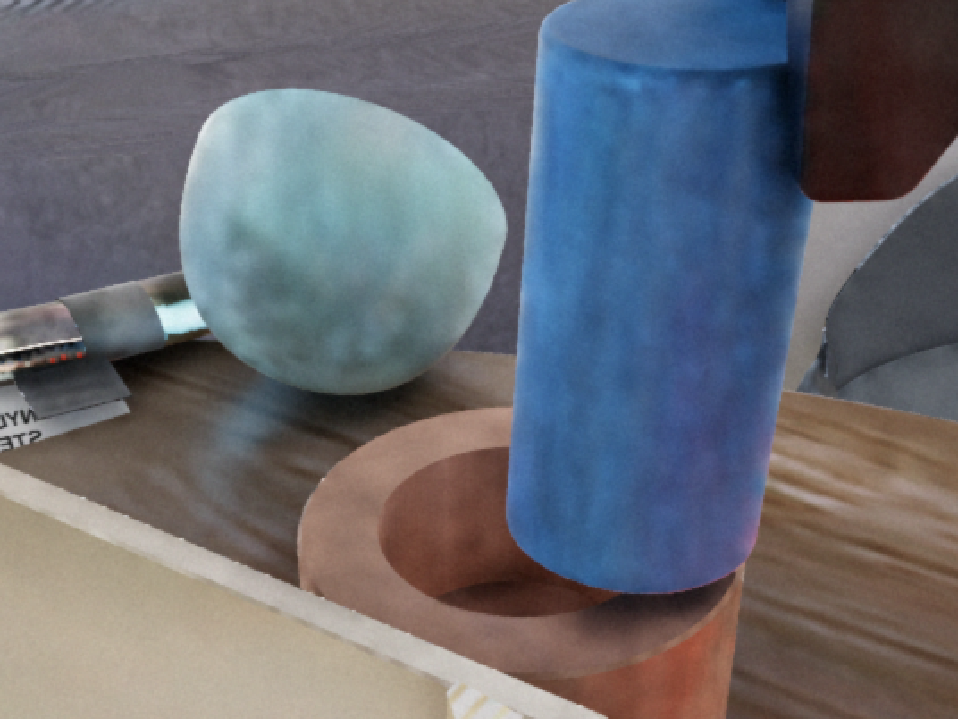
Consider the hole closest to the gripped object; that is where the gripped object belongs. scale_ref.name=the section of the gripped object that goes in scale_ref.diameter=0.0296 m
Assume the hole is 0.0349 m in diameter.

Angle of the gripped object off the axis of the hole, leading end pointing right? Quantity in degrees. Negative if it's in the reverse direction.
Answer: -2.0
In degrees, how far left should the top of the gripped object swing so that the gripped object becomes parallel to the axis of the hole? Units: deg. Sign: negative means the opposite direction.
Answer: 2.0
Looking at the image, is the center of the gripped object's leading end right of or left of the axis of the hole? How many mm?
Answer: 13.3 mm right
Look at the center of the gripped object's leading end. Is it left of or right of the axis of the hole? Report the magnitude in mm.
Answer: 13.3 mm right
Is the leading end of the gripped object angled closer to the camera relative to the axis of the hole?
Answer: Yes
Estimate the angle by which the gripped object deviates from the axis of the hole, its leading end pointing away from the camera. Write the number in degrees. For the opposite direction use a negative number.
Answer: -4.1
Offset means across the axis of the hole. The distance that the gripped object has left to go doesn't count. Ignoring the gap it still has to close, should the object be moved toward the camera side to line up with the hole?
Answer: No
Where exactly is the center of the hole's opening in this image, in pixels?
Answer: (518, 526)
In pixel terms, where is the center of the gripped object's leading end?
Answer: (629, 524)
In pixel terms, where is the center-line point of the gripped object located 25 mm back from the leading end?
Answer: (650, 337)
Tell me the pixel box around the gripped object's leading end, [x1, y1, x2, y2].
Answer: [505, 461, 755, 597]
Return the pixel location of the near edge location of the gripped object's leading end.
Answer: (630, 596)
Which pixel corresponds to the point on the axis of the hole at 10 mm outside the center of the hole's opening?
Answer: (519, 460)
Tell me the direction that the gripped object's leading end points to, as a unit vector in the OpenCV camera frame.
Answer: [0.01, 0.84, 0.54]
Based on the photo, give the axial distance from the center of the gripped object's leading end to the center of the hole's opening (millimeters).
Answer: 3.9
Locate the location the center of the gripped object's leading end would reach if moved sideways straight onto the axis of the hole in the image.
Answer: (518, 501)
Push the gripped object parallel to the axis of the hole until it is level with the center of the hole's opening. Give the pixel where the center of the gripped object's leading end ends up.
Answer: (627, 550)
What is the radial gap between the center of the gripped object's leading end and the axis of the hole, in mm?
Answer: 13.9
